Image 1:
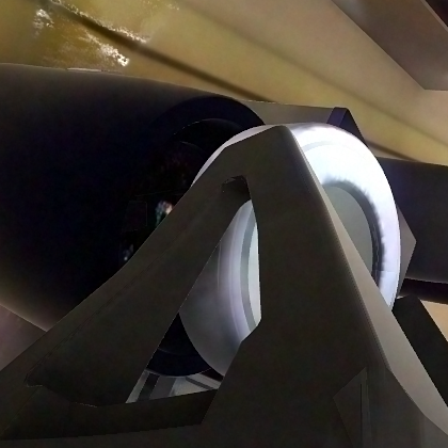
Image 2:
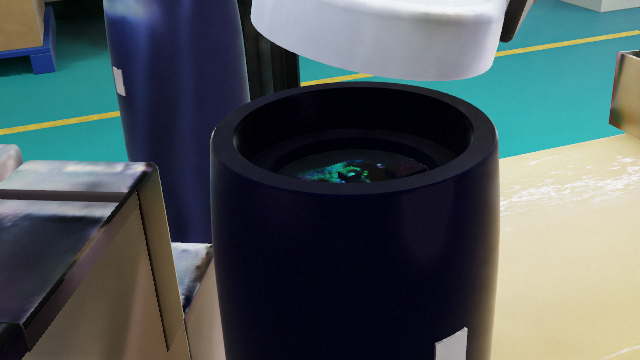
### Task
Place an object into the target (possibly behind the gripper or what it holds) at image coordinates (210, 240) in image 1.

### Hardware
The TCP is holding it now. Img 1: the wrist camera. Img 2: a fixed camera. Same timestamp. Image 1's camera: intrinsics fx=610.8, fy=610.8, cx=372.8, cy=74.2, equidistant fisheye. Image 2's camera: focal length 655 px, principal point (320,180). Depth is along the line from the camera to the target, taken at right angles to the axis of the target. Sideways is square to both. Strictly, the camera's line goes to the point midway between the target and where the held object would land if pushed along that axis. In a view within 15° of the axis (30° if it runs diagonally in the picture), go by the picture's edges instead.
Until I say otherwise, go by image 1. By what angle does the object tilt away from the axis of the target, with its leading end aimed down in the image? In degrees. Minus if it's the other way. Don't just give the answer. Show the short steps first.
Leading end at (278,257)
10 mm back along its center line: (312,261)
If it were straight, that would be at (316,265)
The difference has a component of 3.7 px up in the image
At about 4.56 px/mm, that's 3.7 / 4.56 = 0.8 mm
Its rear end leans asin(0.8 / 10) = 5° that way, so its leading end points down in the image
Answer: 5
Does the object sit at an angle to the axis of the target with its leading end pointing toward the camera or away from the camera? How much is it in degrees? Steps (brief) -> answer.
If it were straight, the object would be seen about 58° from end-on
It's seen about 47° from end-on
Its rear end leans 58 - 47 = 11° toward the camera, so its leading end points away from the camera
Answer: Away, 11°
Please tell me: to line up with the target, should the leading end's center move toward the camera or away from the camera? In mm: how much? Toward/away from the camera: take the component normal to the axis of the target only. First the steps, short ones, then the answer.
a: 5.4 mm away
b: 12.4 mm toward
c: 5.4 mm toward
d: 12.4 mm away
Image 1: leading end at (278,257), target at (210,240)
Image 2: leading end at (372,33), target at (352,127)
Let g be the gap along the axis, d the offset away from image 1's camera, and s the offset downward in image 1
s ≈ -0.1 mm
In image 1 it looks 15.7 mm out along the axis: 0.78 g + 0.62 d = 15.7
In image 2 it looks 5.3 mm across the axis (right is positive): -0.97 d - 0.25 s = 5.3
Solving: g = 24.5 mm, d = -5.4 mm
Answer: a
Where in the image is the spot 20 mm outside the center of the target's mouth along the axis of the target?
(275,256)
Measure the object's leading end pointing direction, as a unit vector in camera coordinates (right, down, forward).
[-0.83, 0.10, 0.55]
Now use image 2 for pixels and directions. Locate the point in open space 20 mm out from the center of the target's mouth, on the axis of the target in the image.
(350,52)
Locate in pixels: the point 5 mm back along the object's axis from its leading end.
(376,13)
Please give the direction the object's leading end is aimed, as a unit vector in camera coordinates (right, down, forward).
[-0.16, 0.86, 0.49]
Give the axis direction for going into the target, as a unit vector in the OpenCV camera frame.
[0.04, 0.89, 0.46]
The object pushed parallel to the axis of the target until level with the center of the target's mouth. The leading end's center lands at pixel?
(372,124)
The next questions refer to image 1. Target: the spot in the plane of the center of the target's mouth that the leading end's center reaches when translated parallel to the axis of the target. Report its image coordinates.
(197,236)
